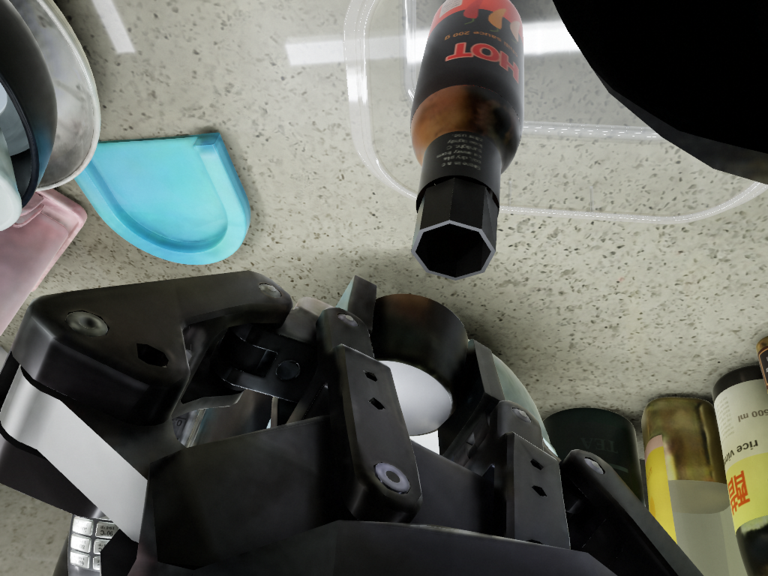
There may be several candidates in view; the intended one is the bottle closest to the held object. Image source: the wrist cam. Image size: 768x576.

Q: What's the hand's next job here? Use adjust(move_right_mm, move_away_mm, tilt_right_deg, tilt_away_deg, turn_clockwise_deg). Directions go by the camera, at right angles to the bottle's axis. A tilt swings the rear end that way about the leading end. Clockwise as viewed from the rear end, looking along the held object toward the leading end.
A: adjust(9.2, 0.3, 5, 7, 0)
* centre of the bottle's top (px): (452, 251)
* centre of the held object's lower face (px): (411, 335)
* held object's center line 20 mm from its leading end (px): (397, 386)
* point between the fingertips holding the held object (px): (406, 338)
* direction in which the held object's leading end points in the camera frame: [0.23, -0.64, 0.73]
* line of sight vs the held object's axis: 46 degrees
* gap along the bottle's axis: 37 mm
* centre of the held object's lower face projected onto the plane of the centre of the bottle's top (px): (425, 247)
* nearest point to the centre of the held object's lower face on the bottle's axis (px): (442, 340)
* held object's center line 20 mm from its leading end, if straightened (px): (403, 392)
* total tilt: 9 degrees
